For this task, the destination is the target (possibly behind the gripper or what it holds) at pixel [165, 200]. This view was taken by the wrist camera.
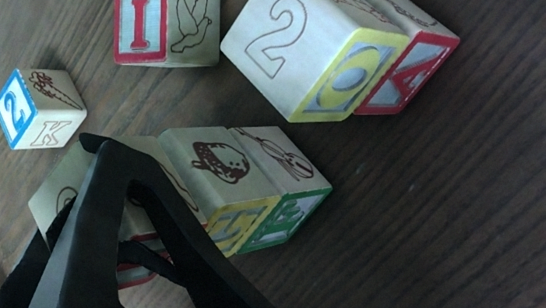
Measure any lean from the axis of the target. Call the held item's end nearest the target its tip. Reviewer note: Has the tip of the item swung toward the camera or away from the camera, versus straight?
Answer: The tip has swung 4° away from the camera.

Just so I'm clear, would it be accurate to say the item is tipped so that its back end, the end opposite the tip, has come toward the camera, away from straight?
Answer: Yes

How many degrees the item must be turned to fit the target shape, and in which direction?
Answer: 5° counterclockwise

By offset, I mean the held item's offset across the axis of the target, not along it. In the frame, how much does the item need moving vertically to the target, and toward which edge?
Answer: 2 mm, toward the top edge

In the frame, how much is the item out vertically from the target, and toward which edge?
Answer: 2 mm, toward the bottom edge

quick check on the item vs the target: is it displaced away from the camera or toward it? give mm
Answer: toward the camera, 2 mm

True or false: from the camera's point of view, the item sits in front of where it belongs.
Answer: True

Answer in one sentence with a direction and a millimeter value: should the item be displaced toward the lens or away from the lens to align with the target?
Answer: It should be displaced 2 mm away from the lens.
